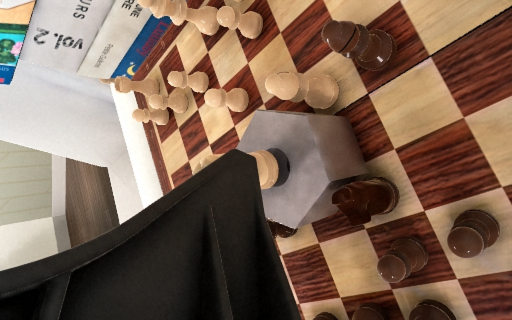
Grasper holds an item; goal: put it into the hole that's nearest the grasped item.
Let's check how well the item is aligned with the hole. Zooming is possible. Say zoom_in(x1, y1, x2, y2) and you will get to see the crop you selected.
zoom_in(230, 110, 330, 210)
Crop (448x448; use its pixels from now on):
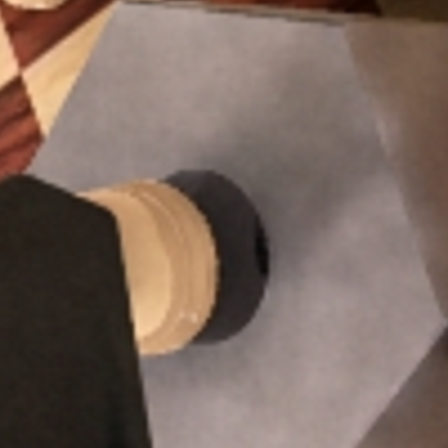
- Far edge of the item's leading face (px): [94, 274]
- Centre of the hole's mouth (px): [198, 256]
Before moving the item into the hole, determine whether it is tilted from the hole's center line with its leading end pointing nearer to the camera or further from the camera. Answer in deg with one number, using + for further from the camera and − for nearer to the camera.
-1
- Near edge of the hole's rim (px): [267, 246]
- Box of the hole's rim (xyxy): [132, 168, 268, 343]
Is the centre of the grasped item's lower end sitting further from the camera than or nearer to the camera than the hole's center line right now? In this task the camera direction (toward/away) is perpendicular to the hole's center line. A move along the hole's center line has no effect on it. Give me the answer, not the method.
Further
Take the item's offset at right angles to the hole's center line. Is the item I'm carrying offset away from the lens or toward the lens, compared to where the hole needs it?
It's offset away from the lens.
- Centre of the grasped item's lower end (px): [154, 266]
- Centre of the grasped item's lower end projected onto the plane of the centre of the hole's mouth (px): [185, 262]
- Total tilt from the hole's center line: 1°
